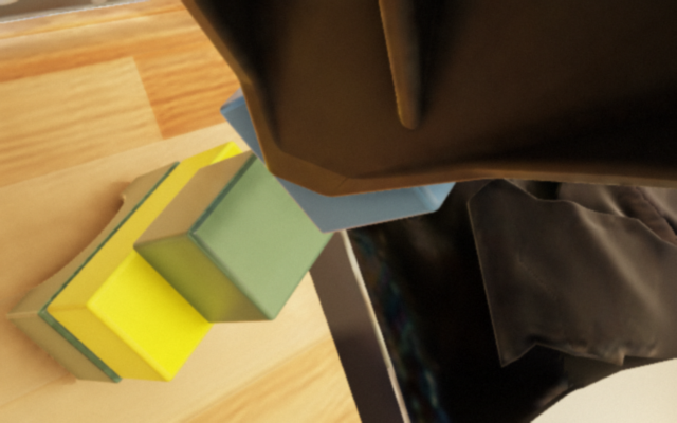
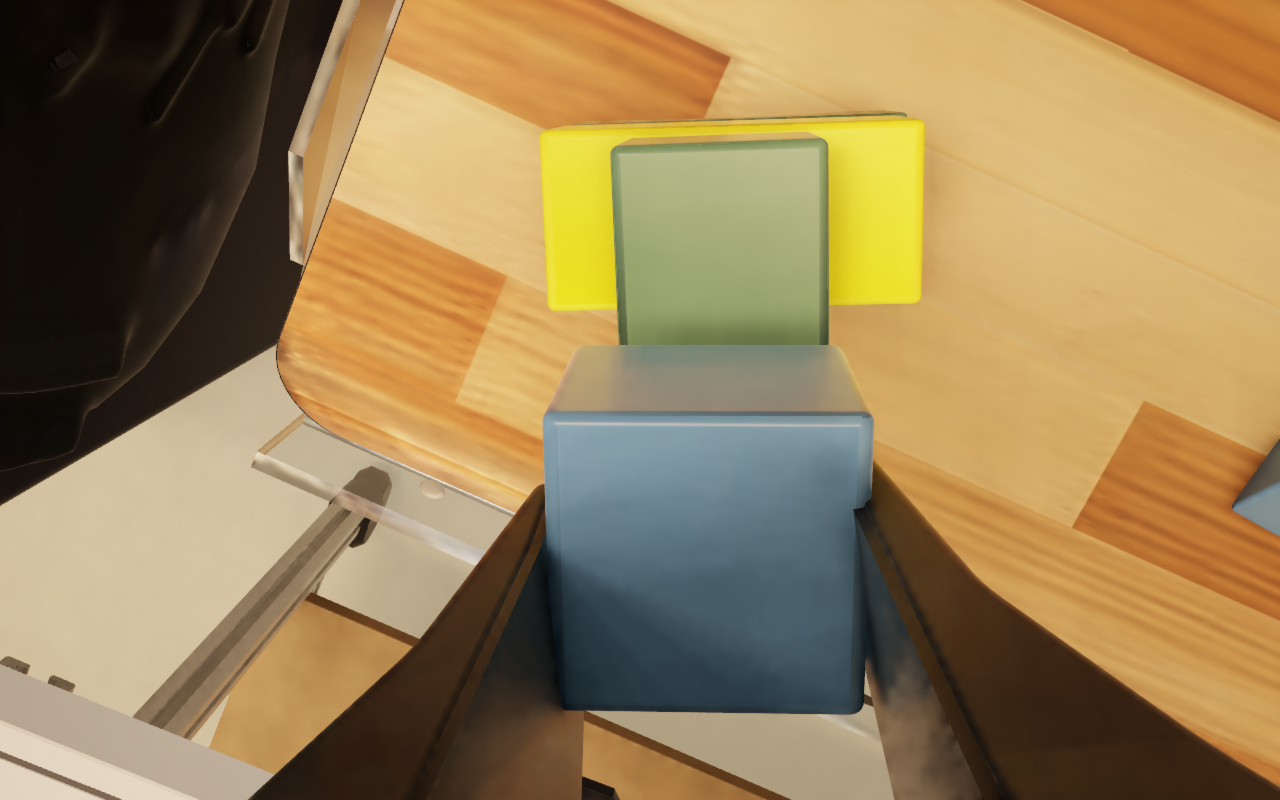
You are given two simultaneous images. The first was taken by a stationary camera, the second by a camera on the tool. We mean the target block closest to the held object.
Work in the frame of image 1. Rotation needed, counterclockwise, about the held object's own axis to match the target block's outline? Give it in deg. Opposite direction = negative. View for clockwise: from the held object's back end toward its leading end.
2
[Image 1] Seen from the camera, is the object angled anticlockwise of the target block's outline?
No
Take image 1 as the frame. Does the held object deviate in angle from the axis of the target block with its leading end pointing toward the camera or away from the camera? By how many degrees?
1 degree away
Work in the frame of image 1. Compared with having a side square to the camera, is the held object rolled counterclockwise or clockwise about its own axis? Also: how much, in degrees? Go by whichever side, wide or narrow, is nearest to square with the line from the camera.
22 degrees counterclockwise
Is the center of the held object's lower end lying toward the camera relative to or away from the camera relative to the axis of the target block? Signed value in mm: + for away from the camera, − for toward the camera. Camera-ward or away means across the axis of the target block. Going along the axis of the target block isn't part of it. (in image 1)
-8
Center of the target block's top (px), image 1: x=268, y=231
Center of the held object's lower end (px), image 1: x=314, y=124
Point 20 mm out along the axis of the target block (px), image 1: x=323, y=220
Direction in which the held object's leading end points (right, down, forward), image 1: [-0.62, 0.15, 0.77]
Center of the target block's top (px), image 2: x=721, y=251
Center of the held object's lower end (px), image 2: x=707, y=470
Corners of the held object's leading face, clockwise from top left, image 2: x=574, y=343, x=842, y=343, x=835, y=592, x=580, y=589
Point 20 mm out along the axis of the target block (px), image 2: x=720, y=272
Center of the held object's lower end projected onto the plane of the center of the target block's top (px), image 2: x=710, y=395
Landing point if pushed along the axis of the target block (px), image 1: x=215, y=161
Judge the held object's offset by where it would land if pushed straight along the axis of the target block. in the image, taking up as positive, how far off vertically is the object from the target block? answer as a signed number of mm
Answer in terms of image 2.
-20 mm
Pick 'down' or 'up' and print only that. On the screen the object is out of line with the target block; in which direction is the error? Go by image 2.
down
